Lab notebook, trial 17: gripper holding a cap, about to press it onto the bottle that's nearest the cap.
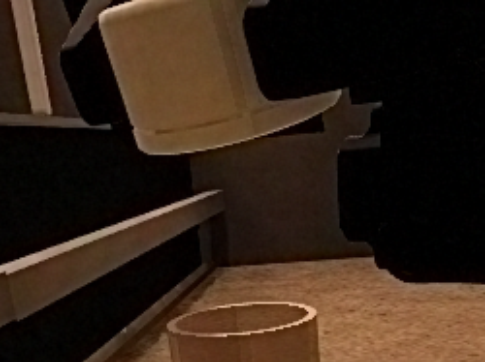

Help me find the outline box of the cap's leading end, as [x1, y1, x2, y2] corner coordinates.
[139, 91, 341, 156]

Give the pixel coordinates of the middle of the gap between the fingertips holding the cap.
[149, 70]

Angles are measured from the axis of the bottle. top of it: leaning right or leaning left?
left

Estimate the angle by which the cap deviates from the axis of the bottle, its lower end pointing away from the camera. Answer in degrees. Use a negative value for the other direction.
+11

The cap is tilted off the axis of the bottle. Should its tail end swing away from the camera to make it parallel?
Yes

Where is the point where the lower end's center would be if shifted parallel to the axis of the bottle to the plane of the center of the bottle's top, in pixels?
[258, 311]

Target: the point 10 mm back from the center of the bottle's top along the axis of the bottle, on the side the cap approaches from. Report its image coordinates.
[235, 255]

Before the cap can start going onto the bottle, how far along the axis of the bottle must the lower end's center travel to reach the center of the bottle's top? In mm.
29.7 mm

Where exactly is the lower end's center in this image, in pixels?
[239, 121]

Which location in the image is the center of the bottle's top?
[241, 317]
